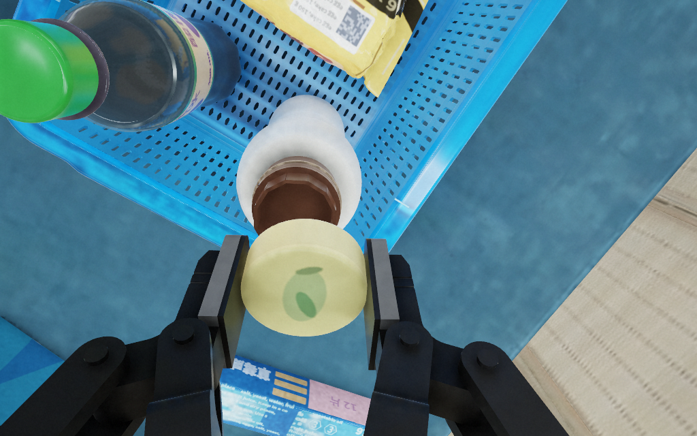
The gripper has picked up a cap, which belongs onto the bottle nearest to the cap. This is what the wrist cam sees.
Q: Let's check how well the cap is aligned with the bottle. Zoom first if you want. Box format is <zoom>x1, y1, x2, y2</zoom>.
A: <zoom>200, 140, 420, 360</zoom>
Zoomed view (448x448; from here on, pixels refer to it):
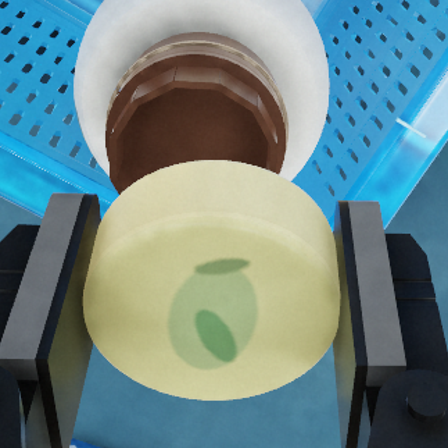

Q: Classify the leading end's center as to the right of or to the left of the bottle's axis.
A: right

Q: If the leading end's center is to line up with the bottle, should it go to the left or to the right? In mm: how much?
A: 5.7 mm left

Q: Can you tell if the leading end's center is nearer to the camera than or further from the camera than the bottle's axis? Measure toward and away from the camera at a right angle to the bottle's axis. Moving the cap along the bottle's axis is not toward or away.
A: further

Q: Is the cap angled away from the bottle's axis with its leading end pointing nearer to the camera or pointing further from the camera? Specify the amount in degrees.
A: 16° nearer

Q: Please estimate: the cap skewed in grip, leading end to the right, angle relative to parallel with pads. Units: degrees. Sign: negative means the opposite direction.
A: -1
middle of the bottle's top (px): (193, 162)
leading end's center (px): (216, 253)
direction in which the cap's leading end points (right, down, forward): [-0.04, -0.58, 0.81]
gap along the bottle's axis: 33.5 mm
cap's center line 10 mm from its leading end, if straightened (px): (215, 281)
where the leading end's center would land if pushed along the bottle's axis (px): (220, 179)
